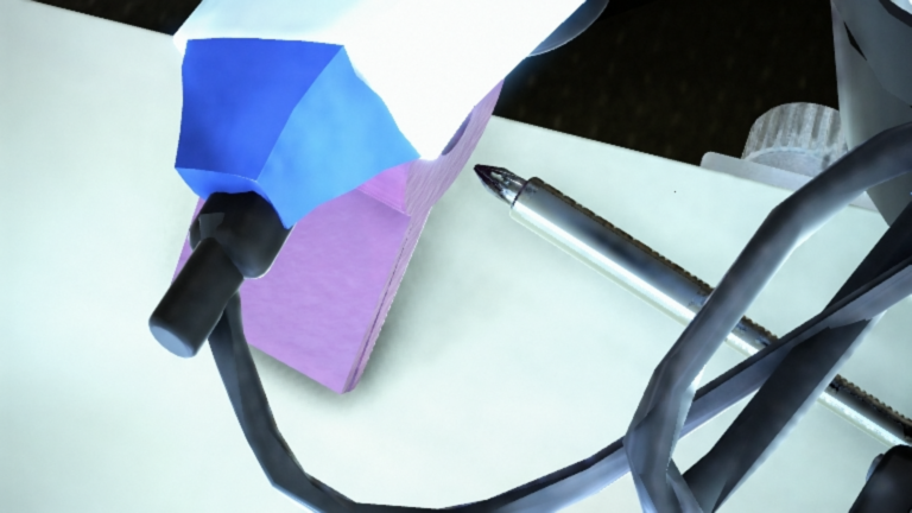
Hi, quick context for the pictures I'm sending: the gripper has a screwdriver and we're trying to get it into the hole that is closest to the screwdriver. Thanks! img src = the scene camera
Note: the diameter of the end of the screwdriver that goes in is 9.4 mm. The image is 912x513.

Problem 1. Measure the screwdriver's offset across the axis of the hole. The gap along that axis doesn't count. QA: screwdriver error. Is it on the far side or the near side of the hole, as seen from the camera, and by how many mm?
Far side, 3.5 mm
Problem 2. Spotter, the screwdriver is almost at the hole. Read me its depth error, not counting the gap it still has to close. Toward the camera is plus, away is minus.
-3.5 mm
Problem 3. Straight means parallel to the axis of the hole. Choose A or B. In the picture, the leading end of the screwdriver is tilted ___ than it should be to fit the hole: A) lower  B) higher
B
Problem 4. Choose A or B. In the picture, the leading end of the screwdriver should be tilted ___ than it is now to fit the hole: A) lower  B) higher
A
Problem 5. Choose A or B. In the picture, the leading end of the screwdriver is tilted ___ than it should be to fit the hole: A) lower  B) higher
B
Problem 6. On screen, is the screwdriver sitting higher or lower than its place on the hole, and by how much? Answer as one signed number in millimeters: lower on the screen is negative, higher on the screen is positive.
-5.8 mm
